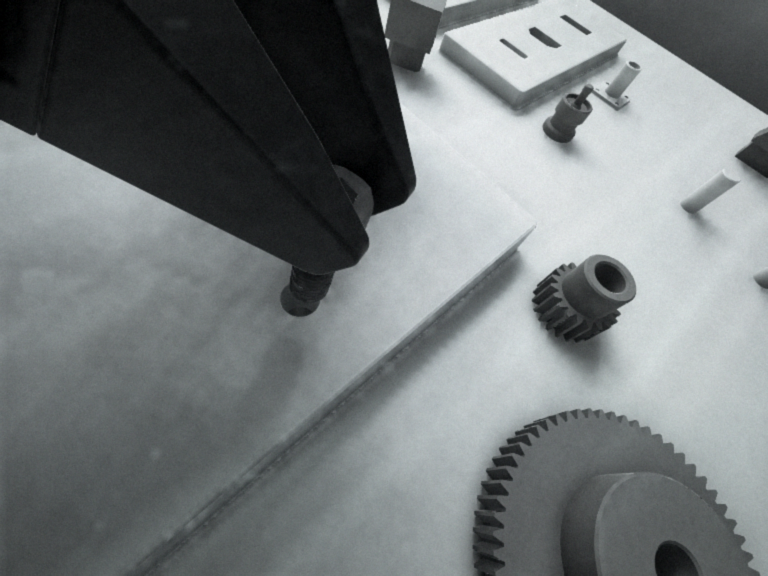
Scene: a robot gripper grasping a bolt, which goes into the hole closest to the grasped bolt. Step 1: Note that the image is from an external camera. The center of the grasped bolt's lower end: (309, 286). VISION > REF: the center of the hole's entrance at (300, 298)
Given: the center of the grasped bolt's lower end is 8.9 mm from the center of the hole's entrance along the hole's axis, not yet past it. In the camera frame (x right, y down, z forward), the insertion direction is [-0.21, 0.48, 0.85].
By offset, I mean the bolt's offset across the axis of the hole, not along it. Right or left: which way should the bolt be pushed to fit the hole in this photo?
It should be pushed to the left.
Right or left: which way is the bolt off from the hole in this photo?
It's off to the right.
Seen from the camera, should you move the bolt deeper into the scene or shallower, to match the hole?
Deeper
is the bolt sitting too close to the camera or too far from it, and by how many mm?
too close to the camera, 1.6 mm
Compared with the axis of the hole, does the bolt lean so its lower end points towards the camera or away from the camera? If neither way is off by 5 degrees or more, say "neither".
neither
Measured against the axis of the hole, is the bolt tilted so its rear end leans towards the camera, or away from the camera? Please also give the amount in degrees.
0 degrees
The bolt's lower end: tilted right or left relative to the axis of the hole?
Left
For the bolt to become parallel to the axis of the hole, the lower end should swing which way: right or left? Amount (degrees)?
Right, 5 degrees
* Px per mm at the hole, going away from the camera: 3.8
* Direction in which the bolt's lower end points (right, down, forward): [-0.29, 0.48, 0.83]
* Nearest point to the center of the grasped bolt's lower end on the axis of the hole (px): (300, 279)
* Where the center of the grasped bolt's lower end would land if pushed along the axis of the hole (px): (307, 305)
